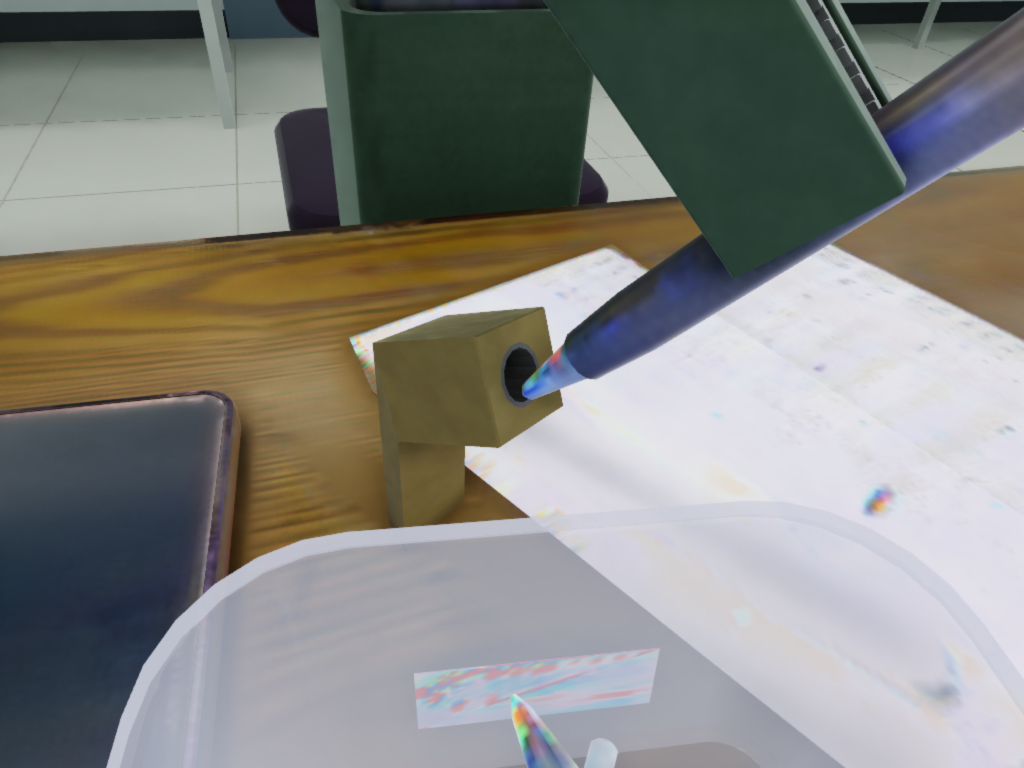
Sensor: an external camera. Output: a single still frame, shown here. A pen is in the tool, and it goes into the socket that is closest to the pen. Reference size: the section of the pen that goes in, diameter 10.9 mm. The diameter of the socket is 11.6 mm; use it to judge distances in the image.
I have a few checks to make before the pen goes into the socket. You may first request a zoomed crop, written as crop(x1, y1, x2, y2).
crop(430, 300, 680, 550)
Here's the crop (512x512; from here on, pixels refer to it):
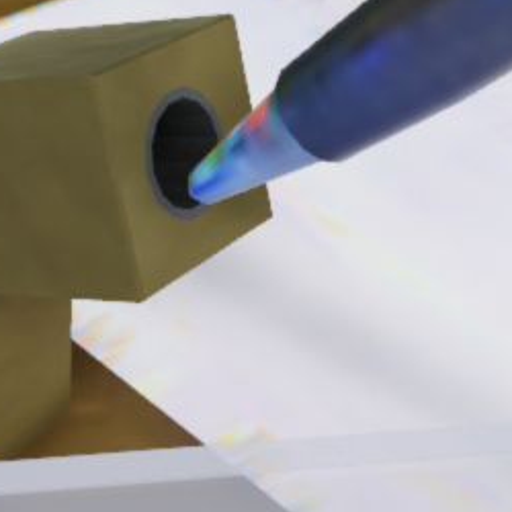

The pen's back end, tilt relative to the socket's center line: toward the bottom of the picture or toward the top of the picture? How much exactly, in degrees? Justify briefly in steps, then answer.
Leading end at (192, 193)
30 mm back along its center line: (406, 52)
If it were straight, that would be at (464, 194)
The difference has a component of 142.2 px toward the top of the picture
At about 11.36 px/mm, that's 142.2 / 11.36 = 12.5 mm
Its back end leans asin(12.5 / 30) = 25° that way, so its leading end points toward the bottom of the picture
Final answer: 25 deg up

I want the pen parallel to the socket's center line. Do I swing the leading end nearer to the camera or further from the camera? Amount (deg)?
10 deg nearer
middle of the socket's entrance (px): (186, 153)
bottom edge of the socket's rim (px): (186, 210)
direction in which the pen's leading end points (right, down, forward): [-0.61, 0.42, 0.67]
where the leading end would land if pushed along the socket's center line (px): (181, 193)
